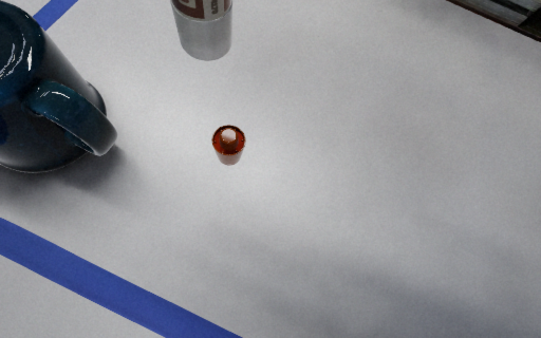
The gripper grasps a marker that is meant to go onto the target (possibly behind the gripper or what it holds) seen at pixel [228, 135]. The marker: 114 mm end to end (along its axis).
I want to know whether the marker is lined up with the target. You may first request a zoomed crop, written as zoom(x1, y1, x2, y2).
zoom(100, 0, 310, 210)
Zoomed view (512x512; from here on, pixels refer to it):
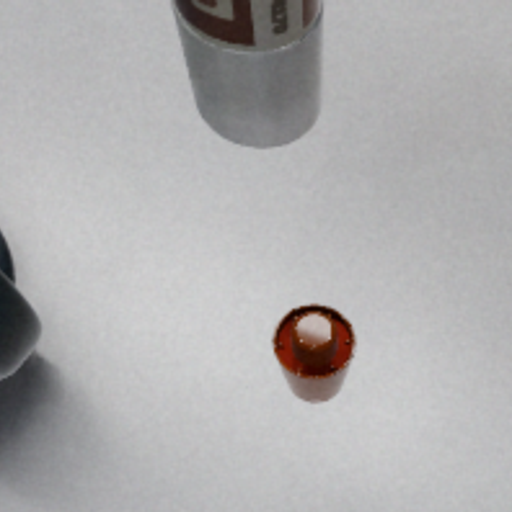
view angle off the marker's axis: 42 degrees
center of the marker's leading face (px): [260, 97]

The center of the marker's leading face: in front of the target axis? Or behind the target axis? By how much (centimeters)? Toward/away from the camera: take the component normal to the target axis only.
behind, 0.98 cm

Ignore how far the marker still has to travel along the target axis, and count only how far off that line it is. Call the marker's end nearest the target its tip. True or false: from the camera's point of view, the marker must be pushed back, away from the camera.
False

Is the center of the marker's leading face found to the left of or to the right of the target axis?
left

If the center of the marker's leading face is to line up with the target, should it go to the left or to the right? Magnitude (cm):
right, 0.61 cm
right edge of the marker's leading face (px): [323, 97]
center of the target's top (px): [314, 330]
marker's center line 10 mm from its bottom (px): [253, 39]
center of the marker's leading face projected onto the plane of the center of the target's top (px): [283, 292]
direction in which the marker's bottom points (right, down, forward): [-0.14, 0.29, 0.95]
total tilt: 2 degrees
